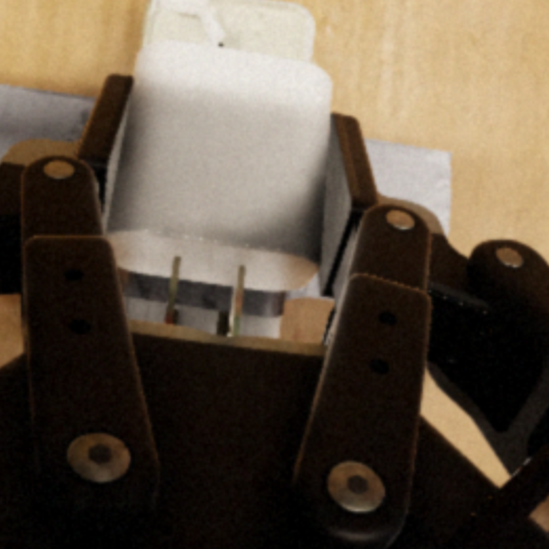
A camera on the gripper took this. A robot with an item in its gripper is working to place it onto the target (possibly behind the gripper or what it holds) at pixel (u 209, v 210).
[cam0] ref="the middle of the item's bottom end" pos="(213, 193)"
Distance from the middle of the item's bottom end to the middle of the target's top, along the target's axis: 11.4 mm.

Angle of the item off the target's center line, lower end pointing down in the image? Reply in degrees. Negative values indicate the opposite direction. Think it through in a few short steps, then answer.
Lower end at (213, 193)
20 mm back along its center line: (224, 156)
If it were straight, that would be at (214, 190)
The difference has a component of 34.5 px up in the image
At about 5.04 px/mm, that's 34.5 / 5.04 = 6.8 mm
Its rear end leans asin(6.8 / 20) = 20° that way, so its lower end points down in the image
Answer: +20
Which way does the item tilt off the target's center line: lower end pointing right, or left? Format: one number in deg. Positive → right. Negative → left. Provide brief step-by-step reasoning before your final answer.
Lower end at (213, 193)
20 mm back along its center line: (224, 156)
If it were straight, that would be at (214, 190)
The difference has a component of 10.2 px right
At about 5.05 px/mm, that's 10.2 / 5.05 = 2.0 mm
Its rear end leans asin(2.0 / 20) = 6° that way, so its lower end points left
Answer: -6
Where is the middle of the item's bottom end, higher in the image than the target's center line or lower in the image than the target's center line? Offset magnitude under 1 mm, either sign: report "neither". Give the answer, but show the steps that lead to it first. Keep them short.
Lower end at (213, 193), target at (209, 210)
Gap along the axis ≈ 11.4 mm
Pushed straight on, it lands at (213, 195)
Its miss has a component of 15.8 px up in the image
Scale that way ≈ 4.19 px/mm
Offset = 15.8 / 4.19 = 3.8 mm
Answer: Higher
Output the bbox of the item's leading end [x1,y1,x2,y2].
[123, 101, 294, 294]
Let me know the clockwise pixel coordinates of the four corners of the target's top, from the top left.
(141, 102), (302, 123), (277, 319), (116, 298)
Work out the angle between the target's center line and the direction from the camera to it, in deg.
0 deg
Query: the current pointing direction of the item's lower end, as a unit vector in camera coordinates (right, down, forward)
[-0.16, 0.36, 0.92]
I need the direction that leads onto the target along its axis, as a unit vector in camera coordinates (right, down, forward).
[-0.07, 0.02, 1.00]
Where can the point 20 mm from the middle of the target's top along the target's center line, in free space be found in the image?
(209, 210)
